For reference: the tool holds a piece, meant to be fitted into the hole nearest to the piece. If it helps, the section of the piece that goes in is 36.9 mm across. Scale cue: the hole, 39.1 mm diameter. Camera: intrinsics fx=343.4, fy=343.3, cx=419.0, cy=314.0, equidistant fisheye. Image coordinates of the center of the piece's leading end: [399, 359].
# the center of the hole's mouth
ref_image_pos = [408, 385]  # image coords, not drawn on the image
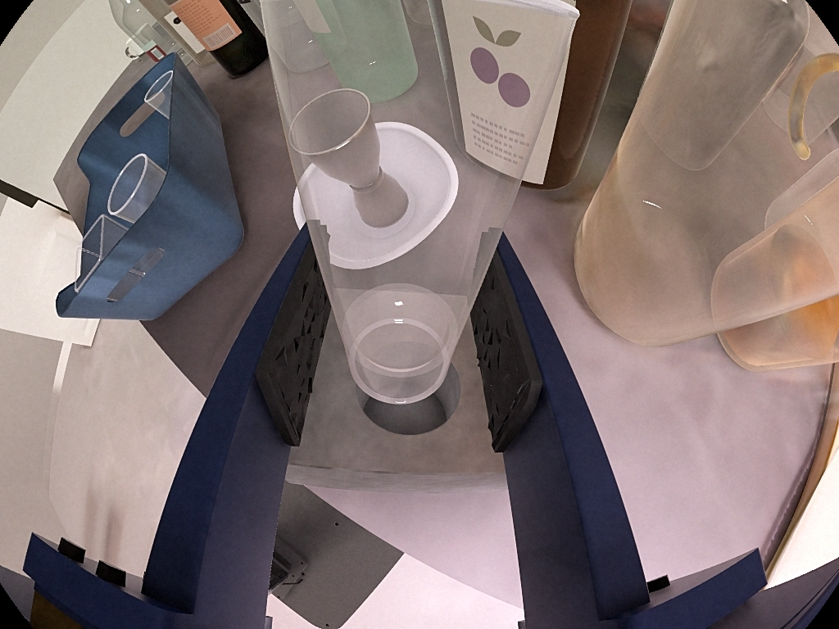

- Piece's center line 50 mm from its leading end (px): [403, 247]
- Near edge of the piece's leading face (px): [394, 405]
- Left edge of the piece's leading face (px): [350, 355]
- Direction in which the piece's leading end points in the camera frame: [-0.07, 0.61, 0.79]

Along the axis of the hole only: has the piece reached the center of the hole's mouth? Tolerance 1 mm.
No
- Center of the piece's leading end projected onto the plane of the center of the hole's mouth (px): [397, 377]

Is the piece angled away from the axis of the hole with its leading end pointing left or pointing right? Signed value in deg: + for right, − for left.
+1

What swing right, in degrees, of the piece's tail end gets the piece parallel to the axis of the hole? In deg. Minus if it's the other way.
+1

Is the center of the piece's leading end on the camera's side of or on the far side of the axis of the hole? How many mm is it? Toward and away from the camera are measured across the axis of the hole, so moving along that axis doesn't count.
Far side, 2.7 mm

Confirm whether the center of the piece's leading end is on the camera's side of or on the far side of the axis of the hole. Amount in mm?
Far side, 2.7 mm

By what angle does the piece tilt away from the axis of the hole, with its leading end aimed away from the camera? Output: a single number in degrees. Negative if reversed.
+1

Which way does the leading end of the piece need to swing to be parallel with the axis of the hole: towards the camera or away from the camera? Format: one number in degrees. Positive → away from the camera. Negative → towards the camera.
-1
